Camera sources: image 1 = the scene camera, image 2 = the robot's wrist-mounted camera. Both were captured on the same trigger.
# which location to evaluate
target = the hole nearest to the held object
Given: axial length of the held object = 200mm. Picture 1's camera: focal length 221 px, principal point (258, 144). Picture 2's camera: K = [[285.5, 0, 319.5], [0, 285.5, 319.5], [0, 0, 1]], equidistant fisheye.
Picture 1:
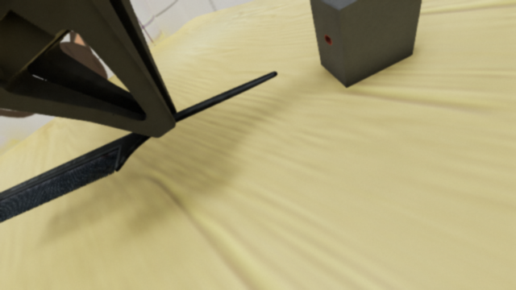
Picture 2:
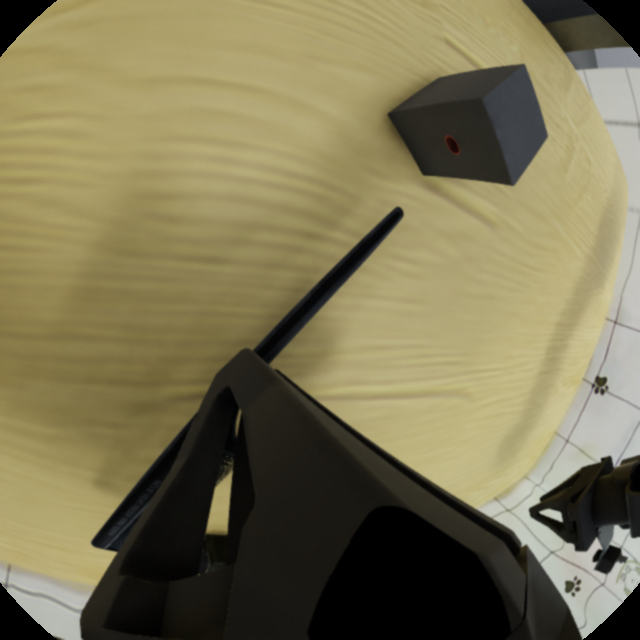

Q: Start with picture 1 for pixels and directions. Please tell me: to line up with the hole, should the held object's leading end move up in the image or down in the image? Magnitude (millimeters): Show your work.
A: Leading end at (277, 72), hole at (328, 39)
Gap along the axis ≈ 34.5 mm
Pushed straight in, it lands at (332, 43)
Its miss has a component of 5.4 px down in the image
Scale that way ≈ 1.84 px/mm
Offset = 5.4 / 1.84 = 2.9 mm
So: 2.9 mm up
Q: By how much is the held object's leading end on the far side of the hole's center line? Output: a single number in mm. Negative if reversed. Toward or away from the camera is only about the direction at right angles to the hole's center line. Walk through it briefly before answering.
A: Picture 1: leading end at (277, 72), hole at (328, 39)
Picture 2: leading end at (401, 209), hole at (452, 145)
Let g be the gap along the axis, d the offset away from picture 1's camera, and s the offset downward in picture 1
s ≈ 2.9 mm
In picture 1 it looks 30.9 mm out along the axis: 0.93 g + 0.36 d = 30.9
In picture 2 it looks 3.5 mm across the axis (right is positive): -1.0 d + 0.03 s = 3.5
Solving: g = 34.5 mm, d = -3.4 mm
So: -3.4
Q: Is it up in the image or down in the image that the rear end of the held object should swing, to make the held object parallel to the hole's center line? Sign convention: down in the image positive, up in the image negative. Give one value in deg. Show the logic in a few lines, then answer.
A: Leading end at (277, 72)
50 mm back along its center line: (198, 107)
If it were straight, that would be at (201, 112)
The difference has a component of 6.1 px up in the image
At about 1.75 px/mm, that's 6.1 / 1.75 = 3.5 mm
Its rear end leans asin(3.5 / 50) = 4° that way, so its leading end points down in the image
So: 4
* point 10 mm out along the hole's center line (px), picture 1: (312, 48)
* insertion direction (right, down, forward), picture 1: [0.89, -0.45, -0.08]
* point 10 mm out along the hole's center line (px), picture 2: (438, 158)
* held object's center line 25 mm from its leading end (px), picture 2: (351, 261)
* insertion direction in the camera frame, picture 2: [0.68, -0.73, -0.02]
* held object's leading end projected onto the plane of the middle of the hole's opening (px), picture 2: (455, 155)
